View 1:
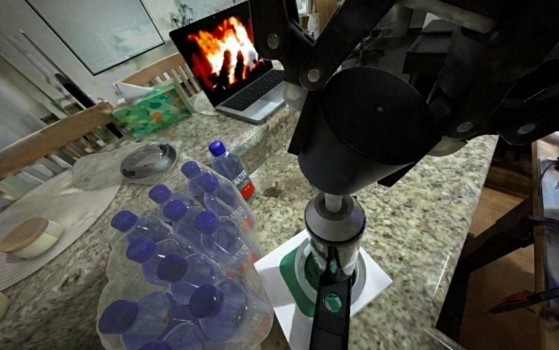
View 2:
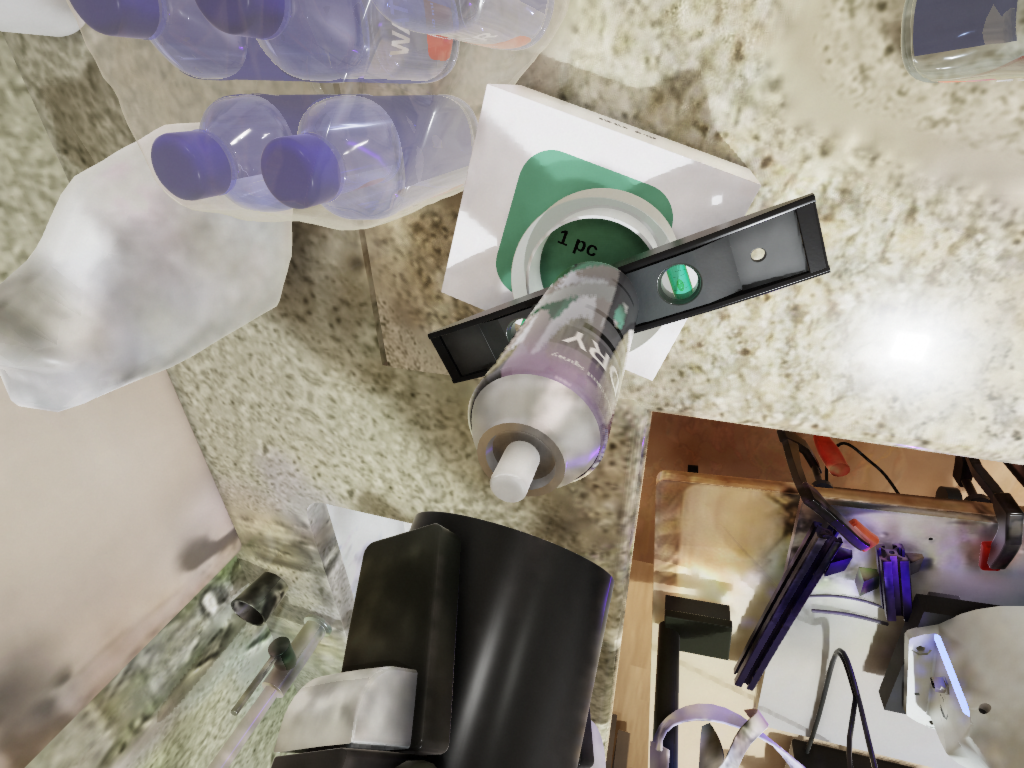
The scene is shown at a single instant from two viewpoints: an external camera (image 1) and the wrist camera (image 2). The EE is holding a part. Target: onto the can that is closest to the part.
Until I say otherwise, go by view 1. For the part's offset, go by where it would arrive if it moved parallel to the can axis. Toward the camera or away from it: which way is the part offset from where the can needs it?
Away
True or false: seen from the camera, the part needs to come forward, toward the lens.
True
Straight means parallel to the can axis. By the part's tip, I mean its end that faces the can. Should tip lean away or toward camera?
toward
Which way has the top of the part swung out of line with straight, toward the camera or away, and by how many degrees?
Toward the camera, 19°
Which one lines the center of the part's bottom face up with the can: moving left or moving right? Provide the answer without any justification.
Left
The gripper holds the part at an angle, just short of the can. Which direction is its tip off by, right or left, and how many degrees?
Left, 23 degrees
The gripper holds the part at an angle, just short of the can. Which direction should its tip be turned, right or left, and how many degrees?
Right, 23 degrees
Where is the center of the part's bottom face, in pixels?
[335, 157]
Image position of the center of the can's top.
[333, 193]
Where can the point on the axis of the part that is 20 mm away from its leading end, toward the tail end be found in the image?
[349, 142]
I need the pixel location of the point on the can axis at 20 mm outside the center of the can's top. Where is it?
[333, 175]
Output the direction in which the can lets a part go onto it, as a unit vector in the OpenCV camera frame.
[0.22, 0.65, 0.73]
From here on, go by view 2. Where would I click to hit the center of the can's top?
[506, 489]
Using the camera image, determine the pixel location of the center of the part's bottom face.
[512, 550]
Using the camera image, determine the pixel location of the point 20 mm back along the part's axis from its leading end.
[486, 636]
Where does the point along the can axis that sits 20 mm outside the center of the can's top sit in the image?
[483, 538]
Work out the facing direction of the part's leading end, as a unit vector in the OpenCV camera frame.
[0.30, -0.83, 0.46]
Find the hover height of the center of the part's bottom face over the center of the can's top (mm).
25
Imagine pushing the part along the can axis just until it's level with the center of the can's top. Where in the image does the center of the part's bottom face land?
[538, 484]
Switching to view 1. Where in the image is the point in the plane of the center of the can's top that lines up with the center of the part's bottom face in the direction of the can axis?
[335, 181]
